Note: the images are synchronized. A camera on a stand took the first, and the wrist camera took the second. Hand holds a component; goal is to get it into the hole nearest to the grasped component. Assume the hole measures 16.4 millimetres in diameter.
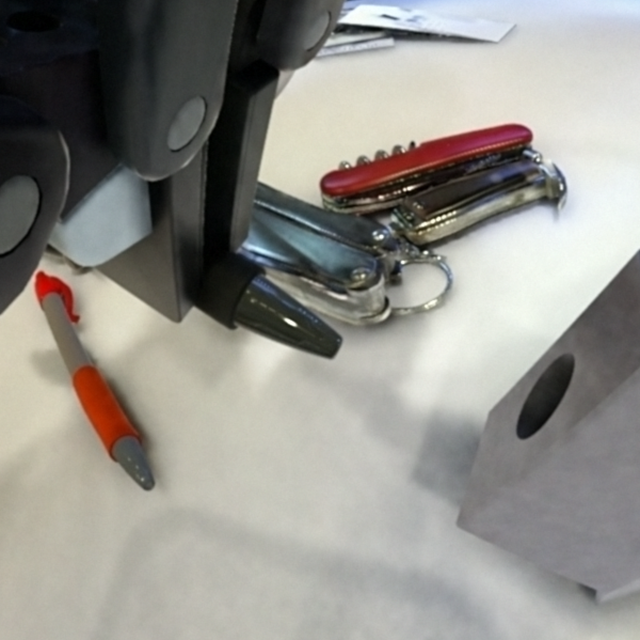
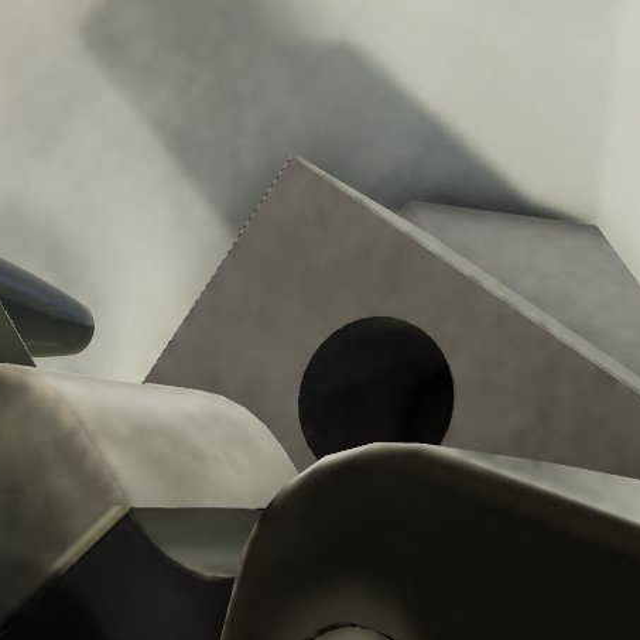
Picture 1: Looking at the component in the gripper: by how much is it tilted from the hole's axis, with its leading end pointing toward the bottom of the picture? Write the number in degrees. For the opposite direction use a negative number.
-4
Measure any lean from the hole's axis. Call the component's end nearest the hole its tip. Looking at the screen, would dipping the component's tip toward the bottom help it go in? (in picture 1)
Yes
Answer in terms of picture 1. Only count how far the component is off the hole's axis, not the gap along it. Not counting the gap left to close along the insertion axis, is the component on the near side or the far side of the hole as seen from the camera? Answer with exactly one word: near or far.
far
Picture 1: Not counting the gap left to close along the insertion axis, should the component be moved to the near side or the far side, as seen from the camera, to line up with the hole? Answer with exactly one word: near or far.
near
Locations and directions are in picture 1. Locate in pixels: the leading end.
x=339, y=349
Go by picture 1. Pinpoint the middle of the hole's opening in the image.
x=544, y=395
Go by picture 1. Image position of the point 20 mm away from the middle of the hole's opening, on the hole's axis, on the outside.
x=440, y=331
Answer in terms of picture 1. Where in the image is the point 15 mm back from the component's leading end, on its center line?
x=259, y=305
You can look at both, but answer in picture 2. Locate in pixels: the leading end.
x=78, y=330
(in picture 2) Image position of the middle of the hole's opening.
x=373, y=399
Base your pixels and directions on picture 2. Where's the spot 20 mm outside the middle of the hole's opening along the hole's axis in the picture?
x=270, y=365
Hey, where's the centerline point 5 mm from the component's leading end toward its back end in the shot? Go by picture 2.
x=36, y=319
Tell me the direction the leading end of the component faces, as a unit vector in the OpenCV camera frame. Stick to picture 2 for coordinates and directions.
[0.62, 0.18, 0.76]
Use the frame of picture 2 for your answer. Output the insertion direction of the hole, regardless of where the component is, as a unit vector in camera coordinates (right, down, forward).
[0.56, 0.18, 0.81]
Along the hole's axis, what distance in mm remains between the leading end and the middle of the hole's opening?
32.1 mm
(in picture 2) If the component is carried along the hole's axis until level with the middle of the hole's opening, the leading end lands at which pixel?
x=272, y=388
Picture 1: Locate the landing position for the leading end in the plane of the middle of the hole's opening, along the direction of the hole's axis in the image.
x=506, y=450
